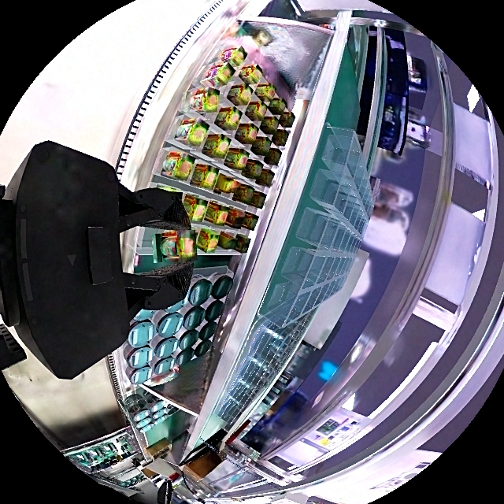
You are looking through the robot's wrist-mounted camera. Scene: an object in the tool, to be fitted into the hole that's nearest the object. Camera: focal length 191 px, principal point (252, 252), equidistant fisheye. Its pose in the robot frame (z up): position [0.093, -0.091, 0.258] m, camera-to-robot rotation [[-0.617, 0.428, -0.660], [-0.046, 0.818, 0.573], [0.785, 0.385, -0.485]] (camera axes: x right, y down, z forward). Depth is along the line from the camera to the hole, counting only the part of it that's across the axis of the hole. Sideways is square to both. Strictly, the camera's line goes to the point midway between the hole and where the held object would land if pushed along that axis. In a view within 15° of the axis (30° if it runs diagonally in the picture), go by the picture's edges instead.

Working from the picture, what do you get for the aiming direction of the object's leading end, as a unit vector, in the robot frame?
[0.18, 0.36, -0.92]
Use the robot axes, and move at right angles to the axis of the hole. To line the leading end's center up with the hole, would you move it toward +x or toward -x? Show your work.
Move toward the bottom of the picture ≈ -6.1 mm, along [0.84, 0.55, 0.00]
Move away from the viewer ≈ 3.7 mm, along [-0.55, 0.84, 0.00]
x: -6.1 × 0.84 + 3.7 × -0.55 = -7.2 mm
Answer: -x
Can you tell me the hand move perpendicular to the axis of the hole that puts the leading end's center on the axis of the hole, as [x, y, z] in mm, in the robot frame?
[-7.1, -0.3, 0.0]
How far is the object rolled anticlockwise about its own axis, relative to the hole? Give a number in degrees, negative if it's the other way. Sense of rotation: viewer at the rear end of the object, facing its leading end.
6
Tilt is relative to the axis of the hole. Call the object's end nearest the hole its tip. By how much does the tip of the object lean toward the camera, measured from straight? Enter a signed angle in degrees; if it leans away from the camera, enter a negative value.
-13°
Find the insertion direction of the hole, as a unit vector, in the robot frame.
[0.00, 0.00, -1.00]
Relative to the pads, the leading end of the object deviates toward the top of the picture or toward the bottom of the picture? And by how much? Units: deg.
0°
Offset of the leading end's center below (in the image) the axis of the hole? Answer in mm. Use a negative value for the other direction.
6.1
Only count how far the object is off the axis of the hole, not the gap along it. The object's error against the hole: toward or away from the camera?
Toward
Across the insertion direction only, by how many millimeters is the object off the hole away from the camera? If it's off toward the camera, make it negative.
-3.7 mm
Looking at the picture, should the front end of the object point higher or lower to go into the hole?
higher
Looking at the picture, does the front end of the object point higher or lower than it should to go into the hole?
lower
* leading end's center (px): (163, 247)
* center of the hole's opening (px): (156, 236)
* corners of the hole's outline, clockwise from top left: (147, 220), (172, 223), (165, 250), (140, 250)
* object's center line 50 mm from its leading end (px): (188, 245)
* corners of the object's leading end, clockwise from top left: (151, 237), (172, 236), (174, 256), (153, 259)
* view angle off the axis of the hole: 34°
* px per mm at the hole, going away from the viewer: 0.6
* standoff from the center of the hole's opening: 31.1 mm
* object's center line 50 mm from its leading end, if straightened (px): (186, 265)
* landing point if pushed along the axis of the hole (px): (152, 238)
